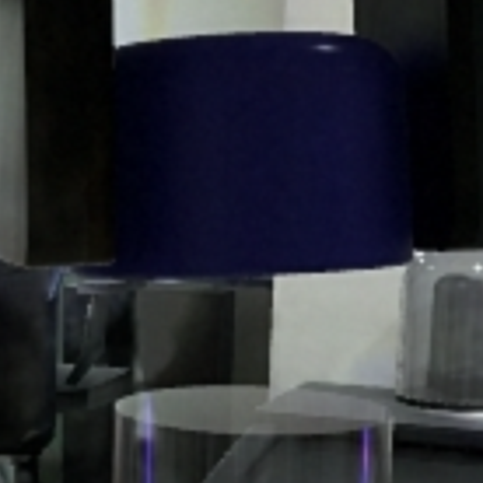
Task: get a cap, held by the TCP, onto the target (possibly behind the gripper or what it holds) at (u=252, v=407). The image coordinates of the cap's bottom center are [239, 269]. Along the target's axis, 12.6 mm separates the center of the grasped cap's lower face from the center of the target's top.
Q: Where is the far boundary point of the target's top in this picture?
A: [252, 385]
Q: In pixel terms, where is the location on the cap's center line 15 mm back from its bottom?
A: [233, 104]
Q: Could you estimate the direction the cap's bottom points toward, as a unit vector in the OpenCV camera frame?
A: [0.04, 1.00, 0.08]
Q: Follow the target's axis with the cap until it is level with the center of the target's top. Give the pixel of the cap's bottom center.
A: [234, 404]
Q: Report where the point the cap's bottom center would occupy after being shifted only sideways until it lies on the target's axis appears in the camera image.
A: [257, 270]
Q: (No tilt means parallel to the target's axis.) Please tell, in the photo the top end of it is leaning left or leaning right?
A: left
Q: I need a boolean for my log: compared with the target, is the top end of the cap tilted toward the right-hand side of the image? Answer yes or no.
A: no
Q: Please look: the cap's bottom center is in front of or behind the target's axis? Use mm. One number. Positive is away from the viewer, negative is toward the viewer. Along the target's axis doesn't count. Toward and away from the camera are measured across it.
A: +0.9
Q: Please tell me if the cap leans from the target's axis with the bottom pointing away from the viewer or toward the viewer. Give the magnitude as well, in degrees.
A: toward, 2°
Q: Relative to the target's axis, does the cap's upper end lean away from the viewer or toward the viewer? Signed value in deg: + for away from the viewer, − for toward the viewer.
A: +2
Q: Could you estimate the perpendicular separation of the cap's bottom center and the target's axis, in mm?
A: 1.9 mm
